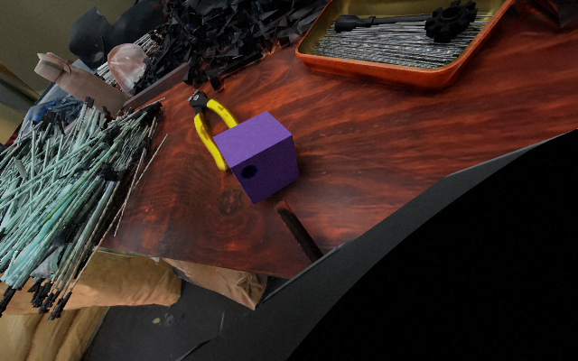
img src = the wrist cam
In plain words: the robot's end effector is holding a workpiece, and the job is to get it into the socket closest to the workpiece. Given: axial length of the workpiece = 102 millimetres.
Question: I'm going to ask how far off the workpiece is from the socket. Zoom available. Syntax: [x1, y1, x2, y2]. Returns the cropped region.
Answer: [220, 140, 330, 250]
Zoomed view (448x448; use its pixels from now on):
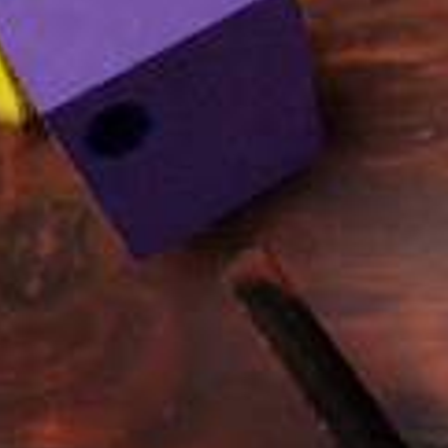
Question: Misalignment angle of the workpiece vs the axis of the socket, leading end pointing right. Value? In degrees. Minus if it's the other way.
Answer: 0
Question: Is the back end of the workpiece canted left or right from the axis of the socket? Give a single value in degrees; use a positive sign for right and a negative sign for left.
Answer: 0
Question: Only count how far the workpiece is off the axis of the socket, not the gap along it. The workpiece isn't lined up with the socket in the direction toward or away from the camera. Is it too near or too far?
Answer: Too far
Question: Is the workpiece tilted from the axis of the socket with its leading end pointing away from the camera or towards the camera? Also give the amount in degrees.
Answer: 15 degrees towards
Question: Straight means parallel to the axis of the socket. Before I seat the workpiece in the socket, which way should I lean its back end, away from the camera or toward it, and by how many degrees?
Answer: Toward the camera, by 15 degrees.
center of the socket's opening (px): (118, 130)
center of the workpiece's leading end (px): (240, 258)
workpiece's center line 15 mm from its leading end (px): (301, 344)
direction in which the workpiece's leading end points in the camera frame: [-0.57, -0.75, 0.34]
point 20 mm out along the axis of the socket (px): (174, 215)
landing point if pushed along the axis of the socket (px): (158, 141)
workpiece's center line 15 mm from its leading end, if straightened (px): (296, 337)
